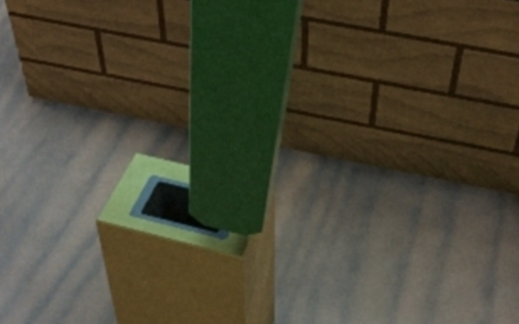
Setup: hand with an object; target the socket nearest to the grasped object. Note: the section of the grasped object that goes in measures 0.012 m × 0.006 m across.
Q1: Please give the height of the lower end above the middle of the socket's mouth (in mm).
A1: 5 mm
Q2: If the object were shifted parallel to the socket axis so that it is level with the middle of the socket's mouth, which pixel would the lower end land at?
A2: (230, 237)
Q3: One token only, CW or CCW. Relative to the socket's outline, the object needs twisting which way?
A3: CW
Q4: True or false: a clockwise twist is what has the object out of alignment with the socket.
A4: False
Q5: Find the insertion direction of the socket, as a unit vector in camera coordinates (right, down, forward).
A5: [0.00, 0.64, 0.77]
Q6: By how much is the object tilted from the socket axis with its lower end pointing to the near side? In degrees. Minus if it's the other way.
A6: -13
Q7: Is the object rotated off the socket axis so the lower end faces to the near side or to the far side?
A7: Far side
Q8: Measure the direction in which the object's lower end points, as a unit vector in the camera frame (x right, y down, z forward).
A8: [-0.08, 0.45, 0.89]
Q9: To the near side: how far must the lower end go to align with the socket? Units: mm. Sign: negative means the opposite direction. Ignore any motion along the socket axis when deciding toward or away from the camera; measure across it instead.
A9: -8
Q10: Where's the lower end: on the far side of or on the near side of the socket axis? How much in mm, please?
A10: Near side, 8 mm
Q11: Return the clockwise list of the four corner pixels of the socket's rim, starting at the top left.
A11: (158, 180), (234, 199), (218, 233), (139, 213)
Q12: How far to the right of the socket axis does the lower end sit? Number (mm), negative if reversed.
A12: +7
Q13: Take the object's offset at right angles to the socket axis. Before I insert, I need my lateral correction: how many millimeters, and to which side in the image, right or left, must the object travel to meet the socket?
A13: 7 mm, left
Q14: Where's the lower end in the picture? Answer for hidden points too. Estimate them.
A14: (229, 215)
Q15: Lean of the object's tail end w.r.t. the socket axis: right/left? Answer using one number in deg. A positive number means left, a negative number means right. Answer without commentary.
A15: -3
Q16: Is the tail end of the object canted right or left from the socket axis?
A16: Right
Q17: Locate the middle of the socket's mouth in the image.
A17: (187, 206)
